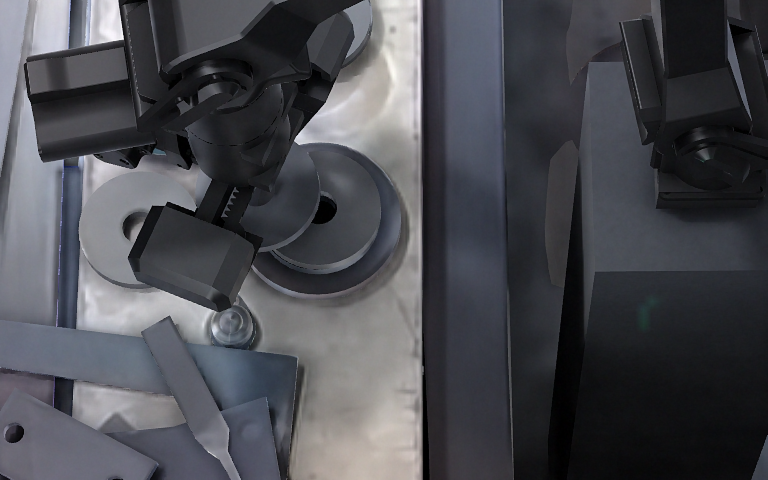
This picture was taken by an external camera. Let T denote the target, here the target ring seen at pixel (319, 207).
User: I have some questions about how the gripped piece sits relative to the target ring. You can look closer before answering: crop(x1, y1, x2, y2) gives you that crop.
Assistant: crop(50, 0, 460, 410)
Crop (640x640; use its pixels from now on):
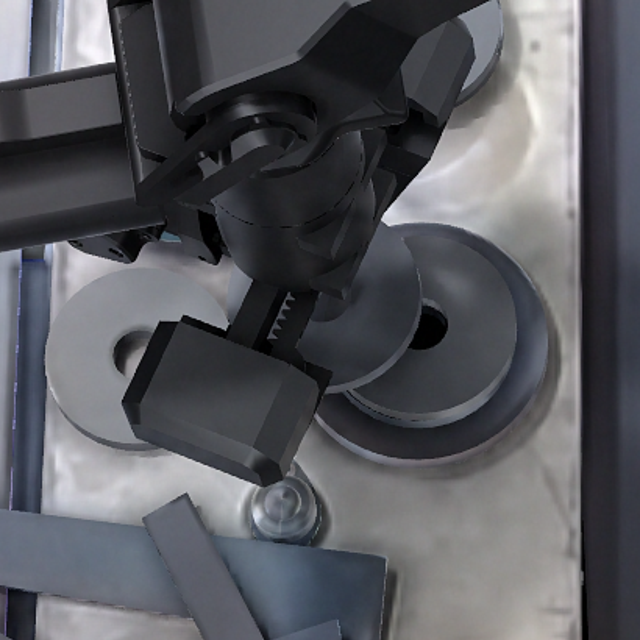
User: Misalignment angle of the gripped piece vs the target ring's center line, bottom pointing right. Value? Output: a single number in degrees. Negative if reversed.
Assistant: 4.8
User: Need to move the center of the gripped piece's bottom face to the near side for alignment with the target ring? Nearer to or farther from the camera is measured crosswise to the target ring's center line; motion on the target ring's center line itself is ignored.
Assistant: Yes
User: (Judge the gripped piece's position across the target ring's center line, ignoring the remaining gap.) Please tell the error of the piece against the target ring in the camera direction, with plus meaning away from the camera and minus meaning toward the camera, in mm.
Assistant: +6.7 mm
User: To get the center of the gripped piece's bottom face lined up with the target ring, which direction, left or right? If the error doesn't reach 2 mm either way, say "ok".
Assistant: Right
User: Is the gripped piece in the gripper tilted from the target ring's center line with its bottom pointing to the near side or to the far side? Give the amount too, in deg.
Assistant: Far side, 0.3°
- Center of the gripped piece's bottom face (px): (326, 302)
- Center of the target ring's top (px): (420, 323)
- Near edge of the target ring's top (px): (434, 413)
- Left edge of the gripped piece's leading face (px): (230, 320)
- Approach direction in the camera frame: [0.02, 0.37, 0.93]
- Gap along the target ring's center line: 18.3 mm
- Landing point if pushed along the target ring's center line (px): (329, 321)
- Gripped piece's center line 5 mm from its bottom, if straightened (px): (325, 297)
